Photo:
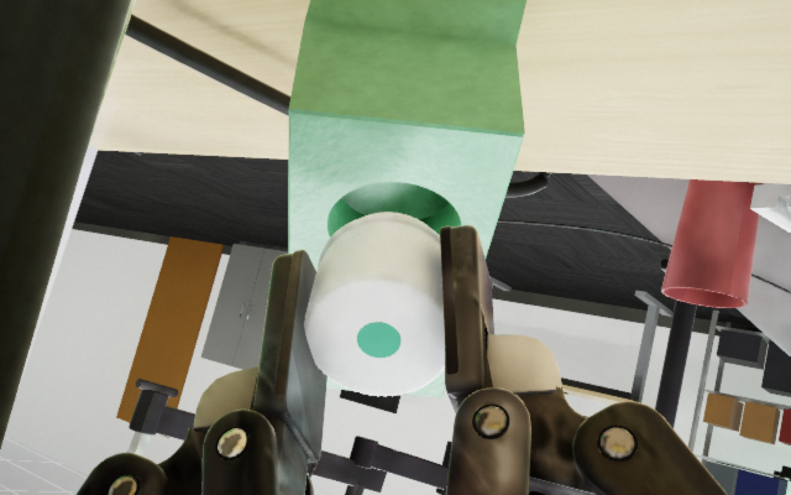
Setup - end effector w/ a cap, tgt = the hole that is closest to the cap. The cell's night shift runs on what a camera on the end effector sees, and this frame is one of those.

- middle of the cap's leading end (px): (389, 262)
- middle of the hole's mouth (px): (394, 229)
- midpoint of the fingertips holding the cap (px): (382, 265)
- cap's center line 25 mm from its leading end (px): (380, 328)
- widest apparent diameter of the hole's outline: 134 px
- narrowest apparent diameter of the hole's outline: 88 px
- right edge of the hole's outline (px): (461, 232)
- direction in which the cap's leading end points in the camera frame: [0.07, -0.51, 0.86]
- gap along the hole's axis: 19.9 mm
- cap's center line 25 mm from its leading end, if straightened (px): (385, 358)
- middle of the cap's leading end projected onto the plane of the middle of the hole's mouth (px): (393, 197)

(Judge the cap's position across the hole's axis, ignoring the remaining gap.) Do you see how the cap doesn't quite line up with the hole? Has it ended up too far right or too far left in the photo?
It's ended up too far left.

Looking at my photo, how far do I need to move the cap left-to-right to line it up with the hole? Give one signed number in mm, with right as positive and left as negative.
+0.6 mm

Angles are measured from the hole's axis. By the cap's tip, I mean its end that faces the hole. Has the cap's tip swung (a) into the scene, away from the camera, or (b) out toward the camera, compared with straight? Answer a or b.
a

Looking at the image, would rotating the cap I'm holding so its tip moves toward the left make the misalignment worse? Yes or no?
No

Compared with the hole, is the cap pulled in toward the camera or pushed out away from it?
Pulled in

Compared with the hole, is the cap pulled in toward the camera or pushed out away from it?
Pulled in
